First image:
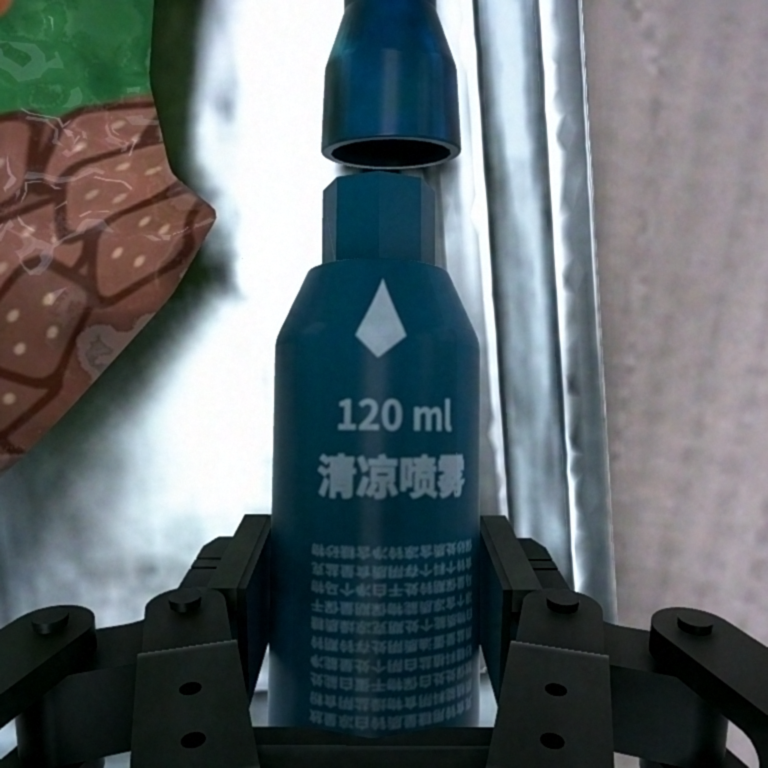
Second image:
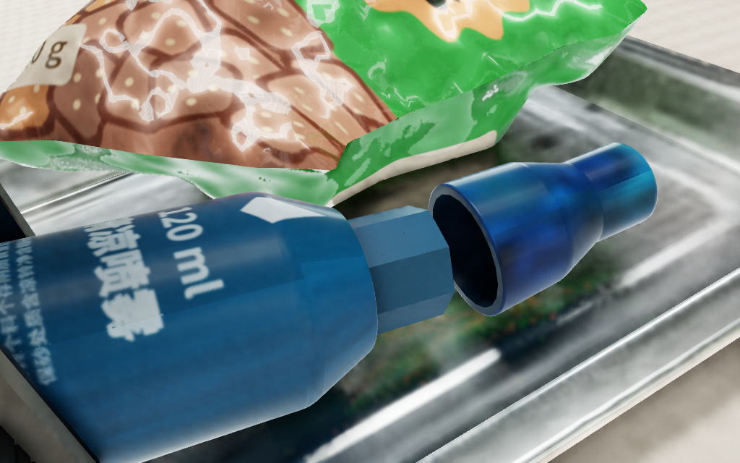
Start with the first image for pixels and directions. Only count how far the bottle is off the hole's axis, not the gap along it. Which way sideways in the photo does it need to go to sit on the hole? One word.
right
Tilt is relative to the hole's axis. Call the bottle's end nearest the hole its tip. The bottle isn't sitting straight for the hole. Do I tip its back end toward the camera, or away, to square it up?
Away
